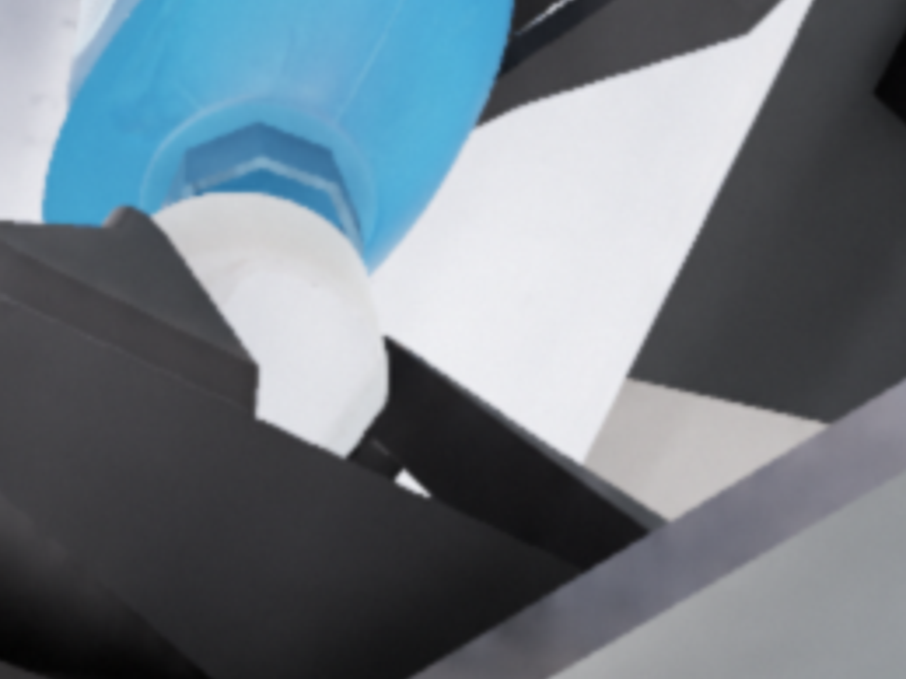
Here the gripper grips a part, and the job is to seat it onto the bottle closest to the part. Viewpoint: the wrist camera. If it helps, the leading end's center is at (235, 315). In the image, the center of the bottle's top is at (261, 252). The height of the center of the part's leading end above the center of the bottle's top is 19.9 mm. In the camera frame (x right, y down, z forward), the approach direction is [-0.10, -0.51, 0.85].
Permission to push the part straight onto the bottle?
No. Move the part 3.6 mm right and 2.8 mm away from the camera. Then push it straight on.
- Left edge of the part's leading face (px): (95, 323)
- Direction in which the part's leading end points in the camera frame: [-0.09, -0.50, 0.86]
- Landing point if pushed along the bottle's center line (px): (232, 234)
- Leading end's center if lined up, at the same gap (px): (268, 334)
